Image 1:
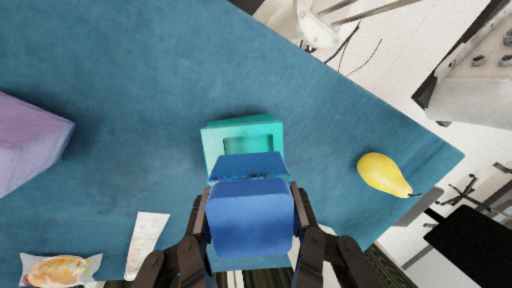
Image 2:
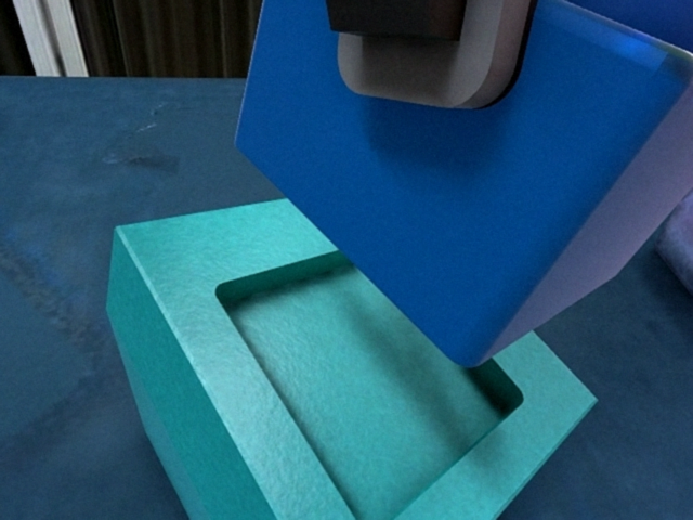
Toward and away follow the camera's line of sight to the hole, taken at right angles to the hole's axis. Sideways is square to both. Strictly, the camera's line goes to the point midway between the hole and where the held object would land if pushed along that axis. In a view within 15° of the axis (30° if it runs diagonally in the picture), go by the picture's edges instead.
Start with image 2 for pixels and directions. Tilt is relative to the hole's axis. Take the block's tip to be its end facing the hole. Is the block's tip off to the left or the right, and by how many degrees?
The right, 7°

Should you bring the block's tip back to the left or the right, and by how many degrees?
The left, 7°

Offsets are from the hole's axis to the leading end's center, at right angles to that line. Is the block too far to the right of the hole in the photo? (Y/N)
N

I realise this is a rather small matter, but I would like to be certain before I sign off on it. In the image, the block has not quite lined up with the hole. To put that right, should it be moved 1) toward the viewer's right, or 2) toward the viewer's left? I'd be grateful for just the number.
1

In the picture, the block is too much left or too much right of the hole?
Too much left

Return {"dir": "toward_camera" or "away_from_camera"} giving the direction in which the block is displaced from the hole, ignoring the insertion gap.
{"dir": "away_from_camera"}

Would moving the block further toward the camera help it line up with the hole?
Yes

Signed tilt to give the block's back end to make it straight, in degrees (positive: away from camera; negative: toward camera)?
-4°

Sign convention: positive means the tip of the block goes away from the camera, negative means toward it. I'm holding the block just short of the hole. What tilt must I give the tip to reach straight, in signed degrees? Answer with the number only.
4
